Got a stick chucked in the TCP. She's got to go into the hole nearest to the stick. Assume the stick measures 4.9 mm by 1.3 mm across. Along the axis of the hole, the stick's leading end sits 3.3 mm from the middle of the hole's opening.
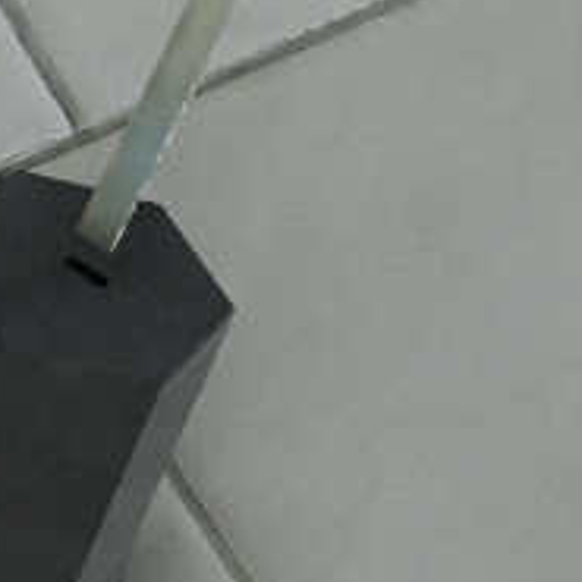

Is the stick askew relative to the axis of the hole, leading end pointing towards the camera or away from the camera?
Towards

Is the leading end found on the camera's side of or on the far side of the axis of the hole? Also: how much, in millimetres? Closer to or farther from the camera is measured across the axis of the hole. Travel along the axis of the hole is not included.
1.8 mm to the far side

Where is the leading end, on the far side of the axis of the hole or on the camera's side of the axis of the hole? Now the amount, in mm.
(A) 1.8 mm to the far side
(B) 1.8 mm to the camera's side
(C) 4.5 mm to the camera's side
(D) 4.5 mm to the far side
A

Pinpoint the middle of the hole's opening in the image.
(86, 271)

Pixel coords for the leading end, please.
(94, 239)

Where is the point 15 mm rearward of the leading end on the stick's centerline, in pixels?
(145, 137)

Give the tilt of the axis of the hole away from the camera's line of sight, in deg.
51

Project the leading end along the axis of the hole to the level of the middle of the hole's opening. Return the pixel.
(86, 261)

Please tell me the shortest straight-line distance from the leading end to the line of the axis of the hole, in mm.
1.8
